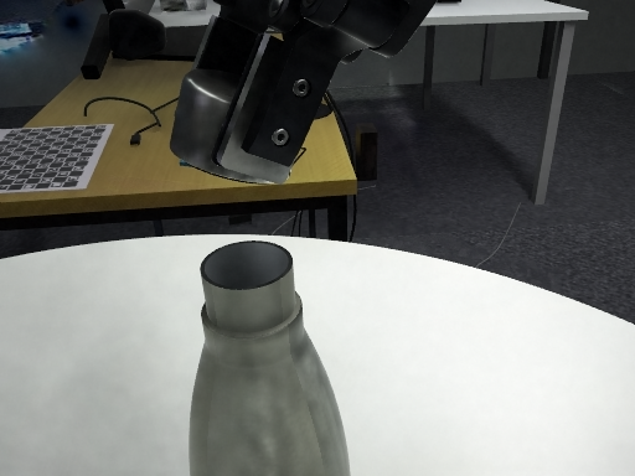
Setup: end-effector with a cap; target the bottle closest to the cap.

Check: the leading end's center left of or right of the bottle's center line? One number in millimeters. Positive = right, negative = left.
-1.9
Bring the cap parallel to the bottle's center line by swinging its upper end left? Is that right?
Yes
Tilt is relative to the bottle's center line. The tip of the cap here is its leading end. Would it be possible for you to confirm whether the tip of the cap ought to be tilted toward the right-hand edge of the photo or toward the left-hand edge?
It ought to be tilted toward the right-hand edge.
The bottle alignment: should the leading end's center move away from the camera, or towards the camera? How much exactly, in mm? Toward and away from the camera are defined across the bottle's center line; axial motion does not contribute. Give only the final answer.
5.3 mm towards
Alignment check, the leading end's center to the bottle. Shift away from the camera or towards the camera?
Towards
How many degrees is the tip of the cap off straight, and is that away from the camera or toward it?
5.9°, toward the camera
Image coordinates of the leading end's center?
[229, 164]
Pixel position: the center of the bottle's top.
[246, 263]
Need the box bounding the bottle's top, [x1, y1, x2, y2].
[200, 240, 293, 290]
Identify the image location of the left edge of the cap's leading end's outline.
[168, 150]
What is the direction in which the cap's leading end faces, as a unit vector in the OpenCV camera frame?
[-0.28, 0.90, 0.34]
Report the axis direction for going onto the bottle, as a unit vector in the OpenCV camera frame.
[0.03, 0.87, 0.50]
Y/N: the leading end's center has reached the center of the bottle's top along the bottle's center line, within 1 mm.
No
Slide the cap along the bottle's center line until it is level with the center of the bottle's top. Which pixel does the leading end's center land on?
[240, 256]
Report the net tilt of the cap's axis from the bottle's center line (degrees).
20.3
